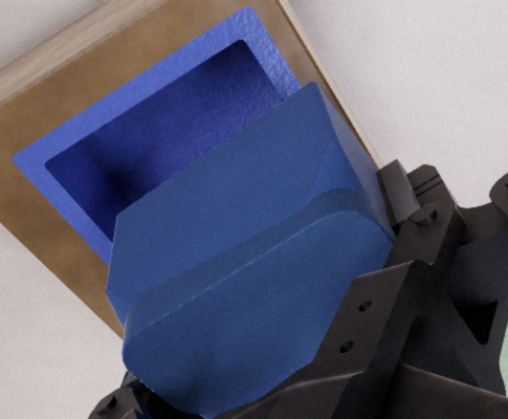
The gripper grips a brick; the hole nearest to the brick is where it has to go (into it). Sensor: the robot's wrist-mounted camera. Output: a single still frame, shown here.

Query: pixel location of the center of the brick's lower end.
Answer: (280, 232)
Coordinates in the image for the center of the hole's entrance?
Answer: (208, 194)
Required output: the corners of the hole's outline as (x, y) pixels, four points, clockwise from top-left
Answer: (35, 164), (243, 37), (362, 221), (181, 319)
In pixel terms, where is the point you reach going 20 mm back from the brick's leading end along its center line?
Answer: (289, 278)
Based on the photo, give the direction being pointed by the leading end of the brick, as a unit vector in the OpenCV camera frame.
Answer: [-0.14, -0.55, 0.82]
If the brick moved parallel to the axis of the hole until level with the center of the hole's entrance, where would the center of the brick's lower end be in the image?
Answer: (275, 206)
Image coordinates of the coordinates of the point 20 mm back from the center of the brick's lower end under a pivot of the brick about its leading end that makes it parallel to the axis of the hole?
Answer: (288, 277)
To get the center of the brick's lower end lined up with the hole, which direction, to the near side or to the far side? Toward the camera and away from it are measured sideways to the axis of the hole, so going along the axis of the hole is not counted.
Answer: near side
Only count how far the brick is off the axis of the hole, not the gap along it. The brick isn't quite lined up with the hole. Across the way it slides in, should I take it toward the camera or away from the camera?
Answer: toward
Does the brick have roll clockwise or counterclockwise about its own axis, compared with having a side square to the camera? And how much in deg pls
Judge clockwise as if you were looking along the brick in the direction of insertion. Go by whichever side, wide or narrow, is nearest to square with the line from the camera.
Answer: counterclockwise, 25.6°
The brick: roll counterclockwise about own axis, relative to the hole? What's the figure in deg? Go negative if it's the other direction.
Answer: +3.6
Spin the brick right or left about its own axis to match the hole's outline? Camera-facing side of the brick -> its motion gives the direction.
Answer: right
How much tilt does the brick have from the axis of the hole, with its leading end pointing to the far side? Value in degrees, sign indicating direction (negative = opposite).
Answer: -1.2
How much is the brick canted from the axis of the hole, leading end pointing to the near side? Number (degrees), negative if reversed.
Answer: +1.2
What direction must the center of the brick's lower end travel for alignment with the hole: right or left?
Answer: left
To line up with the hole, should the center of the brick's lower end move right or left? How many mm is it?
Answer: left, 19 mm
